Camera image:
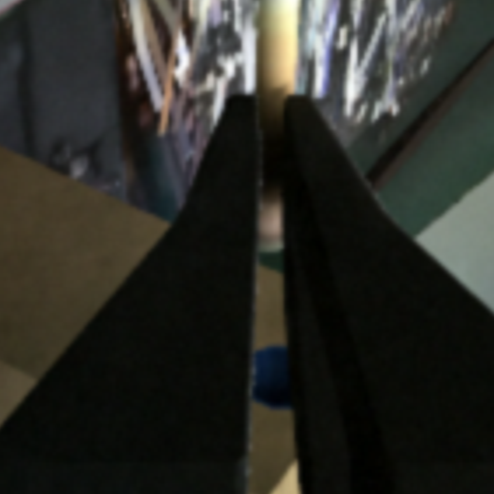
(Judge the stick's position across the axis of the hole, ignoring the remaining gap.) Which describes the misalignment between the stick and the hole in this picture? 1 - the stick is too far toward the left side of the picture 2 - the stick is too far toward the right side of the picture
1

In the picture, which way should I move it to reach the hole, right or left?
right

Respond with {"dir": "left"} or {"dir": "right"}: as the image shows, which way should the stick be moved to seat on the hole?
{"dir": "right"}

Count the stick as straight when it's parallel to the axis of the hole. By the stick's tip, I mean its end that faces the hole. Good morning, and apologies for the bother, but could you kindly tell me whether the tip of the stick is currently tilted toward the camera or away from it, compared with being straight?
Toward

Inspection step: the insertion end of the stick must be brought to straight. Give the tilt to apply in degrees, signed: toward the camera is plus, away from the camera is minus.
-6.0°
